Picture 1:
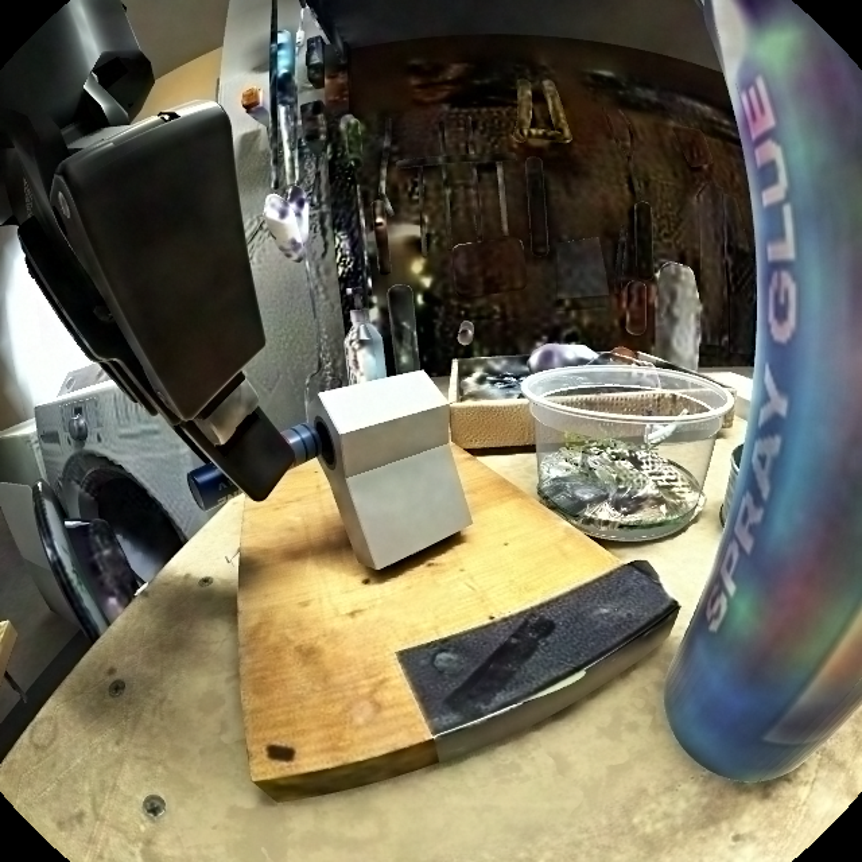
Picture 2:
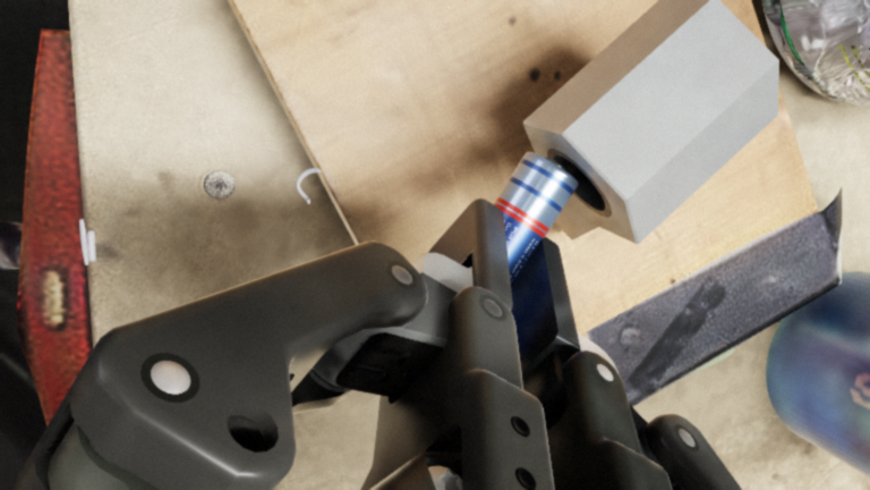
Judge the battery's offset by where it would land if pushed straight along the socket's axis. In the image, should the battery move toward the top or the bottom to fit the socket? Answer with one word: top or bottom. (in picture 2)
bottom

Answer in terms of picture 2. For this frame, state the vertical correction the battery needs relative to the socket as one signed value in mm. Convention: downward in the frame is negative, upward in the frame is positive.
-7 mm

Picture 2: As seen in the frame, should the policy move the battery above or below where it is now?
Below

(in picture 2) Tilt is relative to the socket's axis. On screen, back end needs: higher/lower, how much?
Higher, 15.4°

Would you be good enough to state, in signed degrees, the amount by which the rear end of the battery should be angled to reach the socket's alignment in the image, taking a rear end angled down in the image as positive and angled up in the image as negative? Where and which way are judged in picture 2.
-15.4°

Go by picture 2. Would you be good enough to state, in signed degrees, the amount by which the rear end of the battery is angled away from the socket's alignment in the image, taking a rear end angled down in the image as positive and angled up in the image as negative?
+15.4°

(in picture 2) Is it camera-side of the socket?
Yes.

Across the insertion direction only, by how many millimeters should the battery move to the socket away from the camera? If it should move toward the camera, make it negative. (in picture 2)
+3 mm

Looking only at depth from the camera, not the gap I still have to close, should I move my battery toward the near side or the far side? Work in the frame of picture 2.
Toward the far side.

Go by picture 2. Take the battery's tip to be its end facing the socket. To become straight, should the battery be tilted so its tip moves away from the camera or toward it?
It should be tilted so its tip moves away from the camera.

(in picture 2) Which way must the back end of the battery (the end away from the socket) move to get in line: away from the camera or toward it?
Toward it
